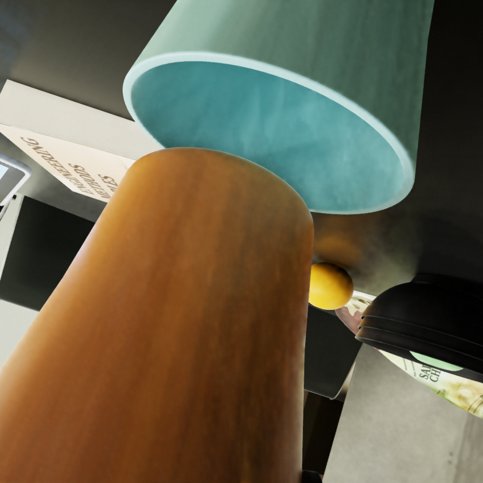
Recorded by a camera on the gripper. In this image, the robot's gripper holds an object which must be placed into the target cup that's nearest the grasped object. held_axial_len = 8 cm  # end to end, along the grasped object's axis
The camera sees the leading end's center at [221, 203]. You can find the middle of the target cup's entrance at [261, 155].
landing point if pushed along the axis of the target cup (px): [233, 171]
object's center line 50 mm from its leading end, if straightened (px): [164, 359]
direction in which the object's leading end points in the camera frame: [0.24, -0.87, 0.44]
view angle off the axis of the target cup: 67°
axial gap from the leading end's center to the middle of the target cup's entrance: 11 mm
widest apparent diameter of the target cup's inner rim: 286 px
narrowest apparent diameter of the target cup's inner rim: 119 px

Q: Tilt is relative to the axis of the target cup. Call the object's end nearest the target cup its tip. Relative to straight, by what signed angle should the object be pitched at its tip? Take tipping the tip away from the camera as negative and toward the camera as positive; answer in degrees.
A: +15°
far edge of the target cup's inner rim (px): [245, 192]

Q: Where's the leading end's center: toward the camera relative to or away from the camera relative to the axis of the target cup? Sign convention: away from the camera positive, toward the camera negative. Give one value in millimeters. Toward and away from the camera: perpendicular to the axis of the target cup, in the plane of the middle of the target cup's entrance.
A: 21

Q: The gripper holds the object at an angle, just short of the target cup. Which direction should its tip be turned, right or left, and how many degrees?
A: Right, 3 degrees

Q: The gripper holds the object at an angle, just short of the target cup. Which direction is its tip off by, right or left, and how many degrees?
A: Left, 3 degrees
